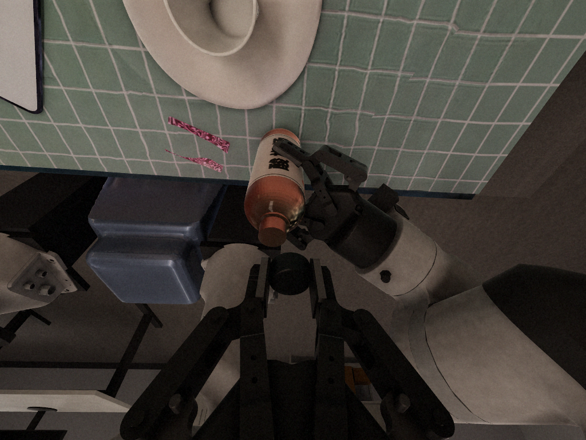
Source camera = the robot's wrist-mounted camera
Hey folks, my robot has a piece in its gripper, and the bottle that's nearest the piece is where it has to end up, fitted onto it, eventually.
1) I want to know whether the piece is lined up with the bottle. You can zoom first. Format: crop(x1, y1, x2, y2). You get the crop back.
crop(240, 200, 350, 310)
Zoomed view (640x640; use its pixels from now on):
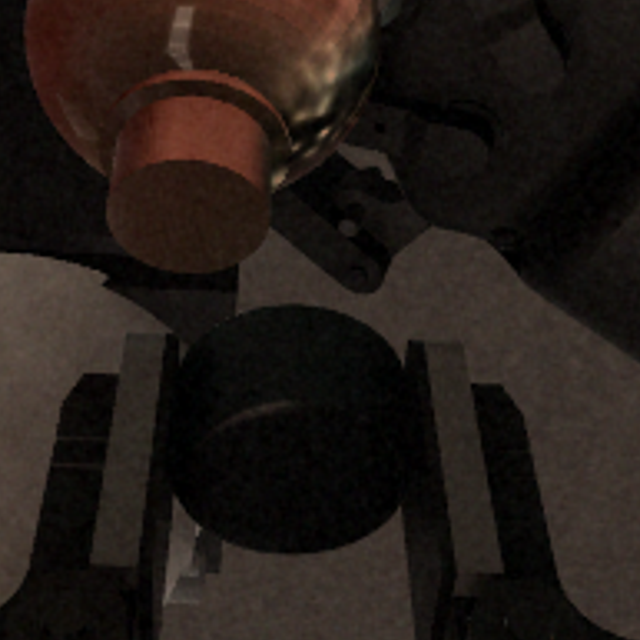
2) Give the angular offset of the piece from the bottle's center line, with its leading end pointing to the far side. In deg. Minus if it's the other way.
6.8
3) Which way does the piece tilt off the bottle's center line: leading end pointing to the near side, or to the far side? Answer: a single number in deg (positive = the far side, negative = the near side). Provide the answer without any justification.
6.8
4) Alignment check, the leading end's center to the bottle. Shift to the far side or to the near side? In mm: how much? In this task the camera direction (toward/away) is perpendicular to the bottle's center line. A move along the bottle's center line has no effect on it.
1.5 mm to the far side
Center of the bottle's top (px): x=188, y=218
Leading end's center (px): x=291, y=386
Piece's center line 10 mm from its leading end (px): x=291, y=445
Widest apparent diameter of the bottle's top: 164 px
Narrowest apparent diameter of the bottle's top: 114 px
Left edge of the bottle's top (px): x=105, y=214
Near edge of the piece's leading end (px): x=299, y=302
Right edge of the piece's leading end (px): x=405, y=391
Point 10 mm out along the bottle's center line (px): x=183, y=268
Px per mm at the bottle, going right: 6.6
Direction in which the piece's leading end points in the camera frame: [-0.01, -0.58, 0.82]
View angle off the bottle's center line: 46.7 degrees
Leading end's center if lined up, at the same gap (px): x=172, y=388
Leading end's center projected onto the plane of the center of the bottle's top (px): x=293, y=216
